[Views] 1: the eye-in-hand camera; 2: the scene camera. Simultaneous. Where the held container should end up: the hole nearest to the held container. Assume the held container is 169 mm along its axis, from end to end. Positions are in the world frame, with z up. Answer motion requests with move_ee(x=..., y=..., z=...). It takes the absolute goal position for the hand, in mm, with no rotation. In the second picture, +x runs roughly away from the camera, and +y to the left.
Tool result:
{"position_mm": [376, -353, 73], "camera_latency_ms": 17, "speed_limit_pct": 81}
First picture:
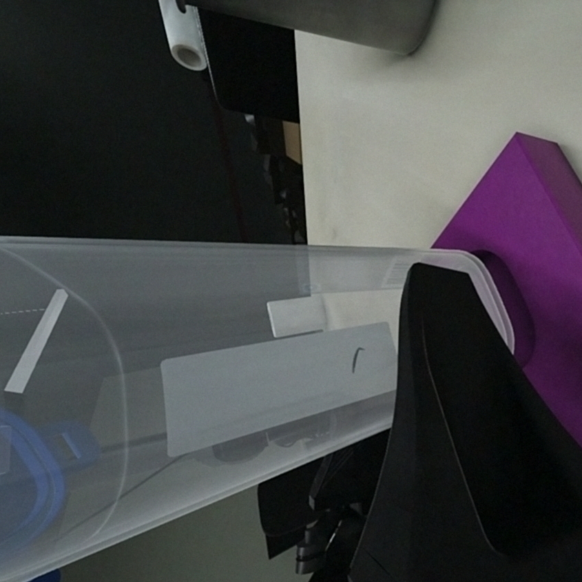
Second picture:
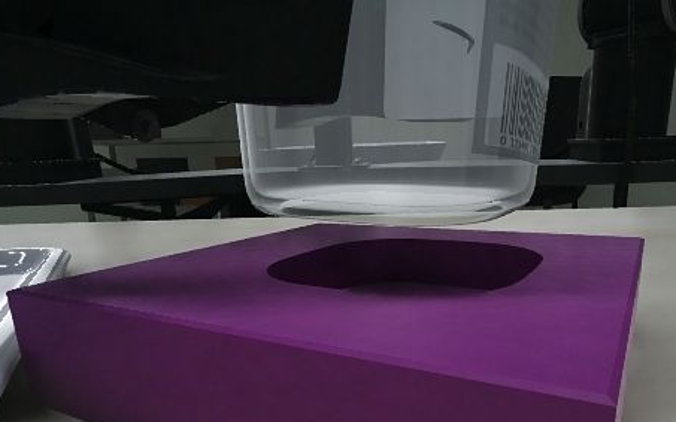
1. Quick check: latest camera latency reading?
17 ms
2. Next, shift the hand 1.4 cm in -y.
move_ee(x=376, y=-367, z=73)
